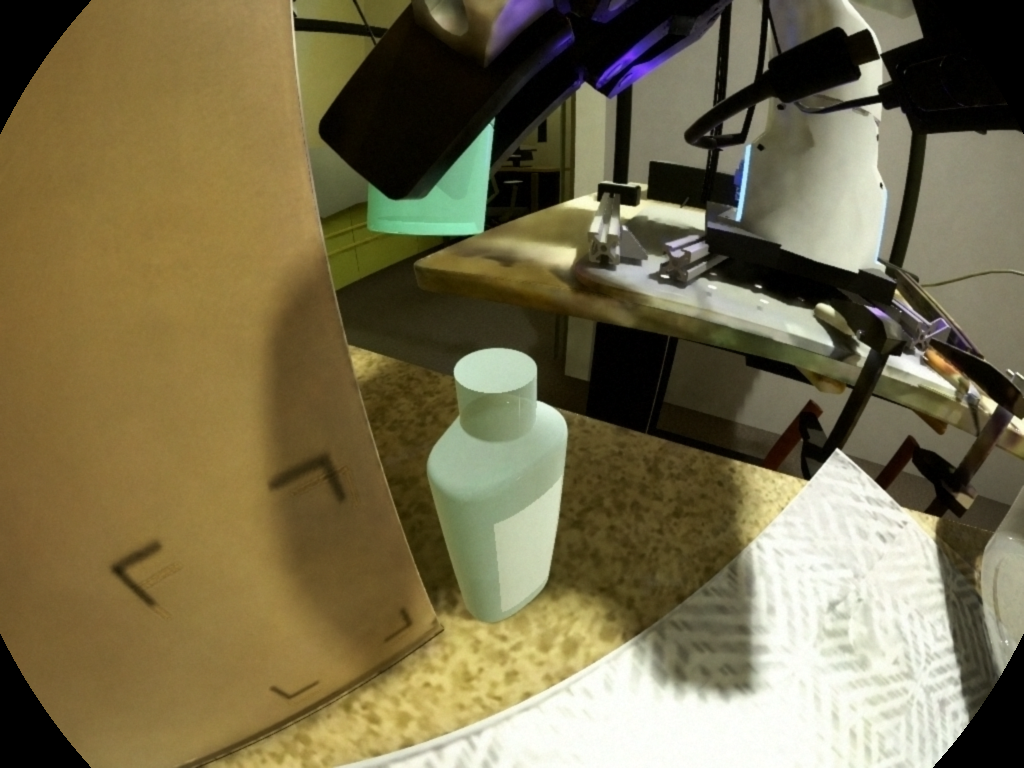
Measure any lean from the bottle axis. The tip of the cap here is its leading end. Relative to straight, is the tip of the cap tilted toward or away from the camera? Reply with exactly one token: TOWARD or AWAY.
TOWARD
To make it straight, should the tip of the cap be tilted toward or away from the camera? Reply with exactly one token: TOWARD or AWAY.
AWAY
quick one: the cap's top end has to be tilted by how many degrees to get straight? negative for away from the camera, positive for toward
+6.3°
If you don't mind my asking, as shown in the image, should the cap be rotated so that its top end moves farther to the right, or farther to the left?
Its top end should move 7.7° farther to the left.
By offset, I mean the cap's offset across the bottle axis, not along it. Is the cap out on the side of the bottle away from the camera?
Yes
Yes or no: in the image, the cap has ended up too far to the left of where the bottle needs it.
Yes
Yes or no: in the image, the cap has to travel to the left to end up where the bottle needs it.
No
